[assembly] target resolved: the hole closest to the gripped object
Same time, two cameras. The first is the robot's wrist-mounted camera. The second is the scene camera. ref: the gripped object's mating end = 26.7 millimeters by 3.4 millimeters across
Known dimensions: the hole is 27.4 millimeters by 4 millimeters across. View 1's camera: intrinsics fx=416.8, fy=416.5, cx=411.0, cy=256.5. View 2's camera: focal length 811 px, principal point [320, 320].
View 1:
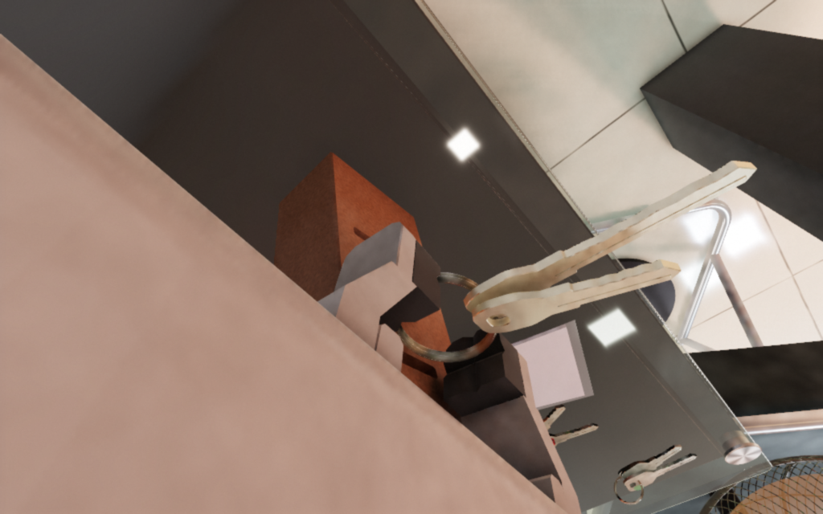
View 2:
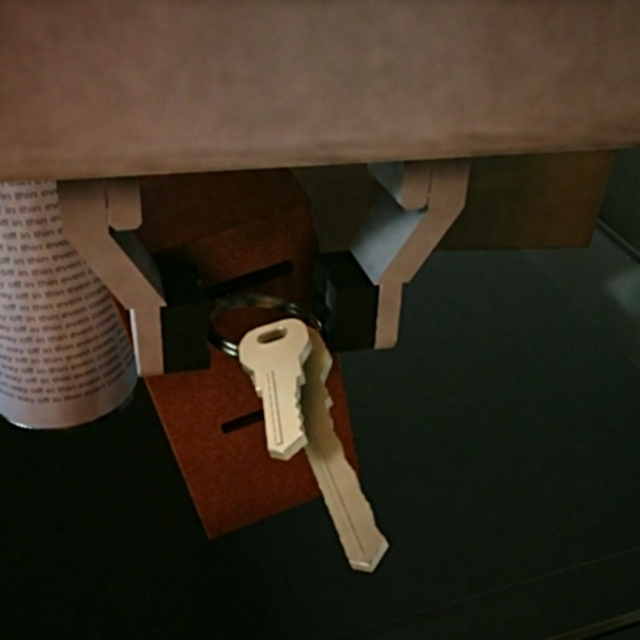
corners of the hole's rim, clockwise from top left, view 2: [177, 297], [291, 258], [294, 272], [181, 311]

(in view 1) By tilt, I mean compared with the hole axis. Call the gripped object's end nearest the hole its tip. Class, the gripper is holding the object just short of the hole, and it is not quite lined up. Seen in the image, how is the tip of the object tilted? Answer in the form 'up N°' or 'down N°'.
up 9°

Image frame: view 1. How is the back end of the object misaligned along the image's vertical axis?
Tilted down
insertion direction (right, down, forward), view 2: [-0.34, -0.58, 0.74]
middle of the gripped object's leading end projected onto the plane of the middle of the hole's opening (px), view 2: [252, 292]

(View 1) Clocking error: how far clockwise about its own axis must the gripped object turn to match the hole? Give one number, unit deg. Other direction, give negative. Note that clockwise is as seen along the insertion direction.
-22
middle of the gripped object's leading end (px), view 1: [400, 338]
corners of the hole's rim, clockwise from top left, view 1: [365, 333], [435, 367], [438, 379], [367, 346]
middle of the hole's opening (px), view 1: [404, 358]
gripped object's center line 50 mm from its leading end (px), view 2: [300, 434]
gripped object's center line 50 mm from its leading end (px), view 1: [587, 255]
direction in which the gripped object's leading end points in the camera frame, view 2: [-0.22, -0.51, 0.83]
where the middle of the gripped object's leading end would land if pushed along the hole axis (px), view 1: [394, 342]
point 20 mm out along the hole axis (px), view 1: [464, 318]

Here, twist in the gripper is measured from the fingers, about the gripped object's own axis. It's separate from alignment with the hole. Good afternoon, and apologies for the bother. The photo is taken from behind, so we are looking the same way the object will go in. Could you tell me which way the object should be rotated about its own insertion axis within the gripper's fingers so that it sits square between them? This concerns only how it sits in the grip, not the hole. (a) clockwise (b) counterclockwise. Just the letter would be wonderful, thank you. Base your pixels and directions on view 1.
b
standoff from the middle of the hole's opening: 2.3 mm

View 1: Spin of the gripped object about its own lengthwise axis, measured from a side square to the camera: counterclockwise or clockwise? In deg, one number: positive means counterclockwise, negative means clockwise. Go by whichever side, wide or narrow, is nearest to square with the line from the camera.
32
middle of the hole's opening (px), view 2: [237, 284]
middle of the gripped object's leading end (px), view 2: [255, 298]

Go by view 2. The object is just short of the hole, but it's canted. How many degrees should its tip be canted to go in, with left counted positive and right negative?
+5°

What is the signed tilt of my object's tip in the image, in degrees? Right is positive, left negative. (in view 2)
5°

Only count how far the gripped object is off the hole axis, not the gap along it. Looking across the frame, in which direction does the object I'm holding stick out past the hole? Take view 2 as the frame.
To the right.

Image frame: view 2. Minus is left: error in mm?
2.4 mm
